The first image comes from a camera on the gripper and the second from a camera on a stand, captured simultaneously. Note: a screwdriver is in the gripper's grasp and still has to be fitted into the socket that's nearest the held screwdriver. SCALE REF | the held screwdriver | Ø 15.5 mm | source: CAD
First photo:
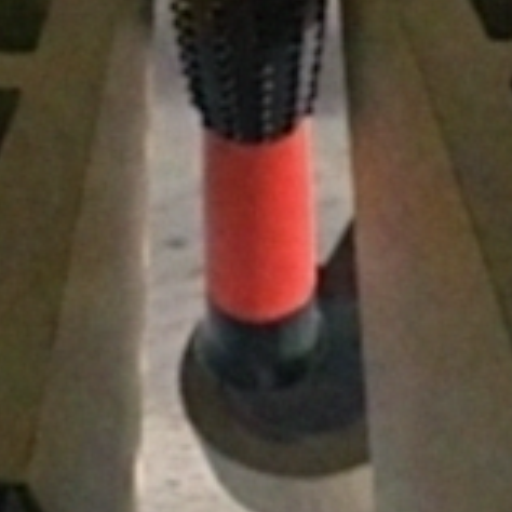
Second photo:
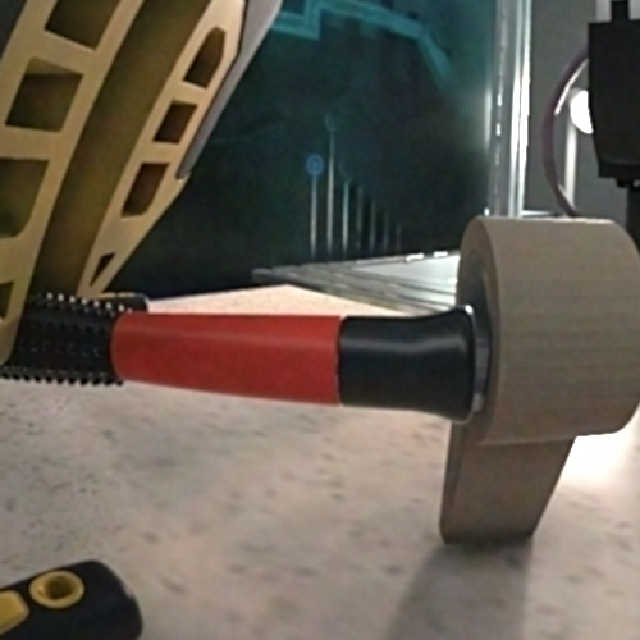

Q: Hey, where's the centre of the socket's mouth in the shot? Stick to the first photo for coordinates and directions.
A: (309, 366)
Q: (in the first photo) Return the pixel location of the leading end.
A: (261, 345)
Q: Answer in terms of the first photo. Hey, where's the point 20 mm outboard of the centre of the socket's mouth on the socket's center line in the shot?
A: (288, 288)
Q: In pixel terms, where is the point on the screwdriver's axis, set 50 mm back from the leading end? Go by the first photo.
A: (253, 96)
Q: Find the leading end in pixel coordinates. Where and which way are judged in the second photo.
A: (474, 365)
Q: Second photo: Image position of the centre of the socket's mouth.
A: (473, 330)
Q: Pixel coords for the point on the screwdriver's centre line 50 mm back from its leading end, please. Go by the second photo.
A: (119, 345)
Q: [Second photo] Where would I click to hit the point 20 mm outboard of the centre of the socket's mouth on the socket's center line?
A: (327, 330)
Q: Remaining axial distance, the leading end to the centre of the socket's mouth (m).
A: 0.0008 m
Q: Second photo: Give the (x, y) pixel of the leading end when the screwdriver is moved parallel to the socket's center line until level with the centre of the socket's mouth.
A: (480, 364)
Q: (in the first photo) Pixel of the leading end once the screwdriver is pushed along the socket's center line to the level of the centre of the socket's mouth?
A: (262, 348)
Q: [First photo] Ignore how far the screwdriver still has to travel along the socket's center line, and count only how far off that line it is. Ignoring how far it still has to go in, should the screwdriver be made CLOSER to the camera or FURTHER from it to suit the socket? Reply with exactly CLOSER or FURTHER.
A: CLOSER
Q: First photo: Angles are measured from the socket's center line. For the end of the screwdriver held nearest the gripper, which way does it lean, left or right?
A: right
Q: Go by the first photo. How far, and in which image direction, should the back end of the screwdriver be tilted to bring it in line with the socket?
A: 7° to the left
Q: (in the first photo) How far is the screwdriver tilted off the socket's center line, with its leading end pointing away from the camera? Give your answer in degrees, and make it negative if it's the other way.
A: 2
